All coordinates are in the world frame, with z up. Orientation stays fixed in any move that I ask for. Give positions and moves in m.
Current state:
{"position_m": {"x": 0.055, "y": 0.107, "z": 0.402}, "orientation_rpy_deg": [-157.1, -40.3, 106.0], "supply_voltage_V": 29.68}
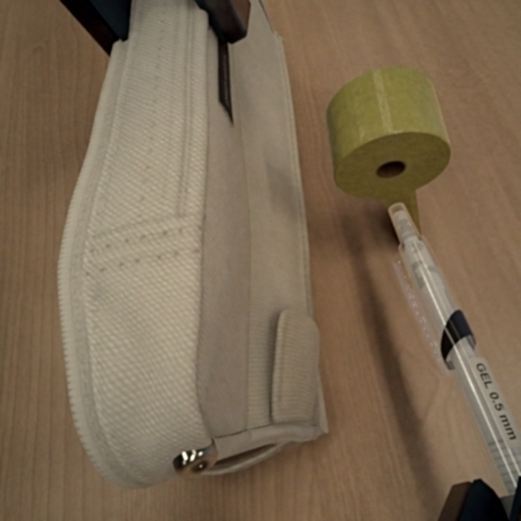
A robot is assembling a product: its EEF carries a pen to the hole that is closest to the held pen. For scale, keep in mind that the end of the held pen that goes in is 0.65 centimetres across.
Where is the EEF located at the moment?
{"x": 0.055, "y": 0.107, "z": 0.402}

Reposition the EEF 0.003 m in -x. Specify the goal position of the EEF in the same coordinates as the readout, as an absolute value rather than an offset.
{"x": 0.052, "y": 0.107, "z": 0.402}
